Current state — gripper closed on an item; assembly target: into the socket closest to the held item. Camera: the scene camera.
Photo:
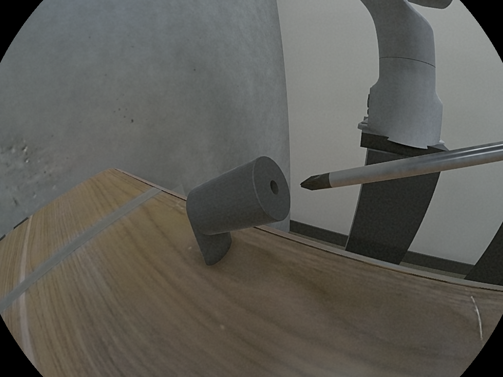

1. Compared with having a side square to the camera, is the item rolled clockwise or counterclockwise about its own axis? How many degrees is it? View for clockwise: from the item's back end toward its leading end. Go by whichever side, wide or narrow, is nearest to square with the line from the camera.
Unclear from this view: probably between 11° counterclockwise and 44° counterclockwise. A closer look or another angle would help.
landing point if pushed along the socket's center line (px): (277, 192)
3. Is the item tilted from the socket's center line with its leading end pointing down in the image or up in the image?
up
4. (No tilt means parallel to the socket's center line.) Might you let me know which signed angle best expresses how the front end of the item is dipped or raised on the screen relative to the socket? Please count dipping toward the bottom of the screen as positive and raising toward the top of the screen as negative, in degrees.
-7°
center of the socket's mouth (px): (274, 187)
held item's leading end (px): (301, 184)
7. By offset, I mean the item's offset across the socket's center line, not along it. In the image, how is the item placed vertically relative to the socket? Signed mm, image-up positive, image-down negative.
-2.5 mm
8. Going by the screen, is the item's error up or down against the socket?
The error is down on the screen.
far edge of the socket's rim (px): (277, 186)
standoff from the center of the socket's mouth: 11.9 mm
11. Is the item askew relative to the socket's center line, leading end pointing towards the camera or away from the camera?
away
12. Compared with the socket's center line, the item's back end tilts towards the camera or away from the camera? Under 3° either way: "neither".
towards
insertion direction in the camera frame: [-0.78, 0.28, 0.56]
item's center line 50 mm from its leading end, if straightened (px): (417, 145)
